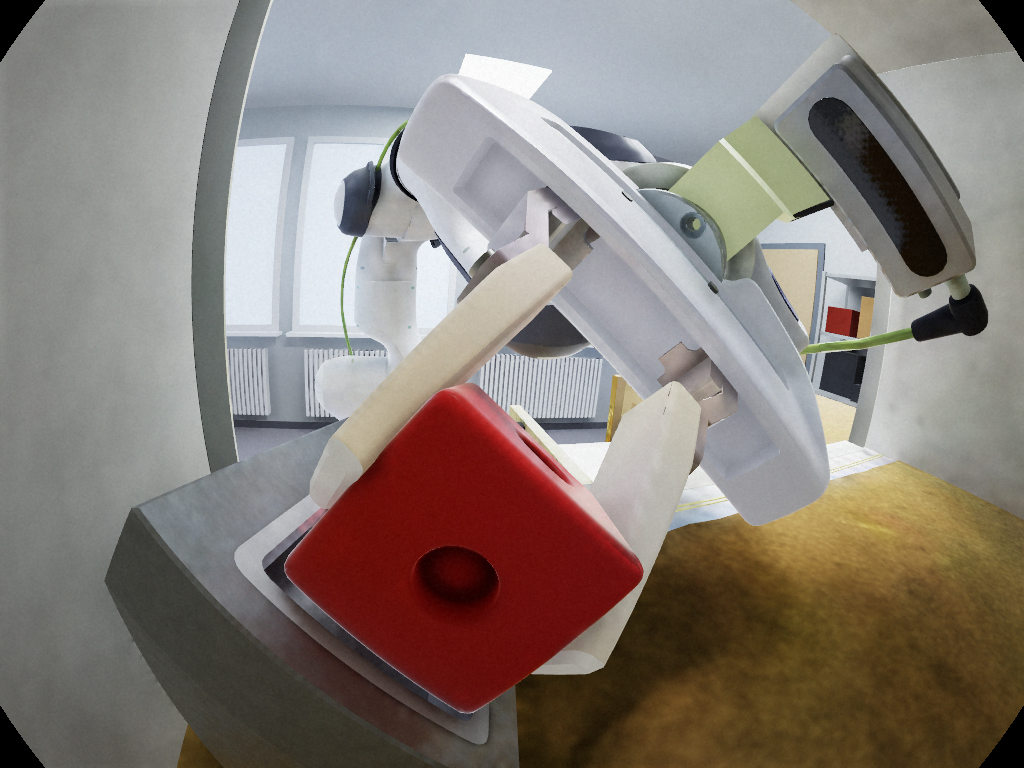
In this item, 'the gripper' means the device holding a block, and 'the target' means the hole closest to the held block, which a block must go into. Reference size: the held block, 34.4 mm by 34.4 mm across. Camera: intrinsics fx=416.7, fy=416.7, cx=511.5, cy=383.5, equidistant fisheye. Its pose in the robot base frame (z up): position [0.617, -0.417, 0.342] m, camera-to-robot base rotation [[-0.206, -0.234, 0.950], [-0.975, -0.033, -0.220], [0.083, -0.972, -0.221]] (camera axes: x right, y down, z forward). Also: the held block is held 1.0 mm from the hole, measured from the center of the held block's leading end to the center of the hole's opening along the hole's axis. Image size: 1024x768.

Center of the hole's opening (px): (395, 589)
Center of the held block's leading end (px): (398, 598)
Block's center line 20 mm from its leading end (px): (478, 523)
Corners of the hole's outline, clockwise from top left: (255, 564), (349, 483), (481, 597), (472, 726)
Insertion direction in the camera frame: [-0.69, 0.72, 0.03]
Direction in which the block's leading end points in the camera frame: [-0.69, 0.72, 0.01]
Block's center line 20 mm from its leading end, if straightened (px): (477, 523)
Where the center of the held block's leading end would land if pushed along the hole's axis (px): (394, 601)
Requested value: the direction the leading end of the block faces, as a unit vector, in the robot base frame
[-0.02, 0.65, -0.76]
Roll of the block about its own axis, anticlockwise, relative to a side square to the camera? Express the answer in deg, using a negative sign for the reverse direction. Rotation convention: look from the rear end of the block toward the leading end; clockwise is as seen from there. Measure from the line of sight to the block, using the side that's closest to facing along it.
12
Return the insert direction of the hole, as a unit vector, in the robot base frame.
[0.00, 0.64, -0.77]
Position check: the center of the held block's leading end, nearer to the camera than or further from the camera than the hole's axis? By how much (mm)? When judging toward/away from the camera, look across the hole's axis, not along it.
2.8 mm nearer
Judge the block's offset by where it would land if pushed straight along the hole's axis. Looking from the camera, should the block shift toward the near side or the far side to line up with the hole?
Far side
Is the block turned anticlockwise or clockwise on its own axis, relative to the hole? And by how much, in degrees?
2 deg clockwise
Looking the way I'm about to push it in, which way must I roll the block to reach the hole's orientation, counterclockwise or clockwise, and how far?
Counterclockwise, 2°.
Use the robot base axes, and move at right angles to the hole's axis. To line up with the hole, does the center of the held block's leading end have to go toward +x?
Yes
